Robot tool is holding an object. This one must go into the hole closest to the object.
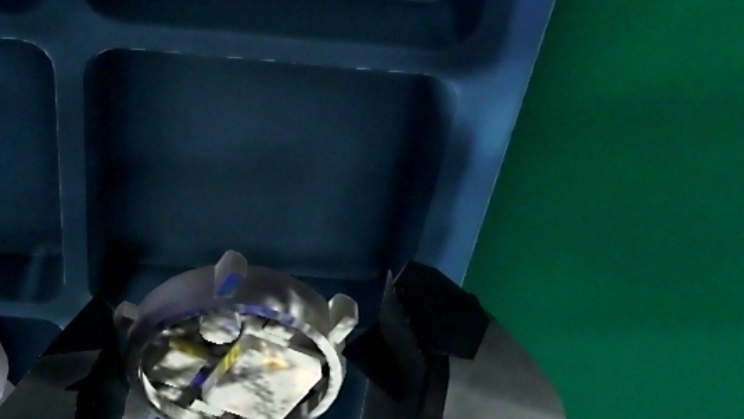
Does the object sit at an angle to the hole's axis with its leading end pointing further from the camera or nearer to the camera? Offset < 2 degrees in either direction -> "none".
none

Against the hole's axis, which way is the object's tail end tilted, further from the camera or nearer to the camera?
Further

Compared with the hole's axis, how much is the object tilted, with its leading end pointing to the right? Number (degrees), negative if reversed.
0

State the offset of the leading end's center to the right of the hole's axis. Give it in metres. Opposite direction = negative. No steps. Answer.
-0.0032

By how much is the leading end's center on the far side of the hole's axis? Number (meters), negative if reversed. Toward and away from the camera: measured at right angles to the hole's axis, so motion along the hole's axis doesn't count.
0.0079
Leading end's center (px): [236, 333]
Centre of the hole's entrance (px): [257, 204]
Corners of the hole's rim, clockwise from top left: [84, 46], [462, 78], [393, 330], [90, 307]
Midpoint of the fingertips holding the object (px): [236, 349]
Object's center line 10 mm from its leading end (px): [234, 378]
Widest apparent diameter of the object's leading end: 209 px
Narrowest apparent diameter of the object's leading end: 139 px
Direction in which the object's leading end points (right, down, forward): [0.03, -0.69, 0.73]
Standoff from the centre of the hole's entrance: 0.0253 m
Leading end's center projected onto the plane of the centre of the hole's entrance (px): [239, 236]
